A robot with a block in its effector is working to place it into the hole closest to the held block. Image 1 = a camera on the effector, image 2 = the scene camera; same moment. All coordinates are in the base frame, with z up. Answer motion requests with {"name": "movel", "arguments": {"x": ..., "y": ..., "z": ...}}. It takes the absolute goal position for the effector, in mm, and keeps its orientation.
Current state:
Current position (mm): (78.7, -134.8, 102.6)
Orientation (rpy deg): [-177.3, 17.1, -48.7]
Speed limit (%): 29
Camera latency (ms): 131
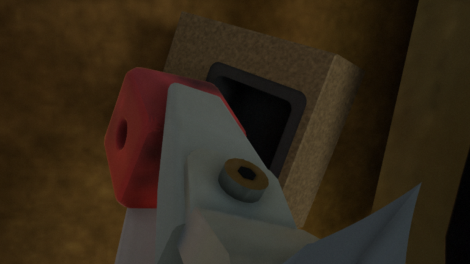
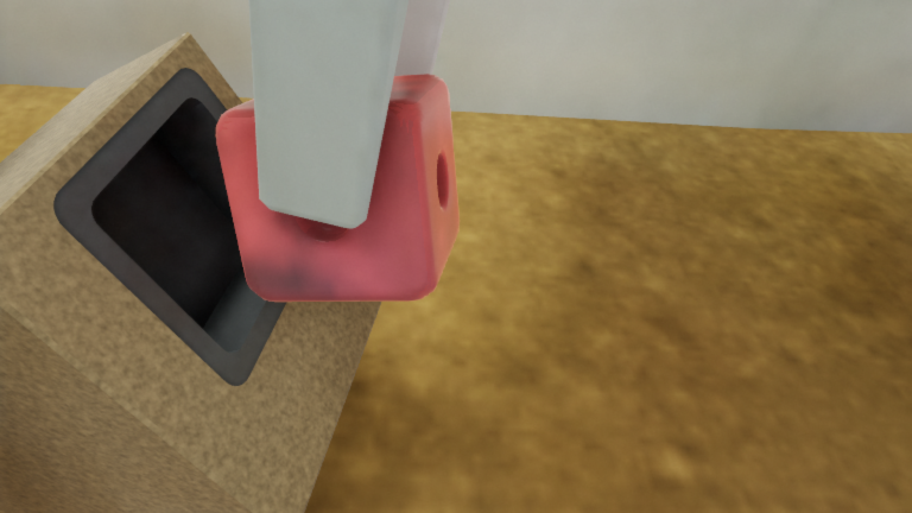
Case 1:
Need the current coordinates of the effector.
(78.7, -134.8, 102.6)
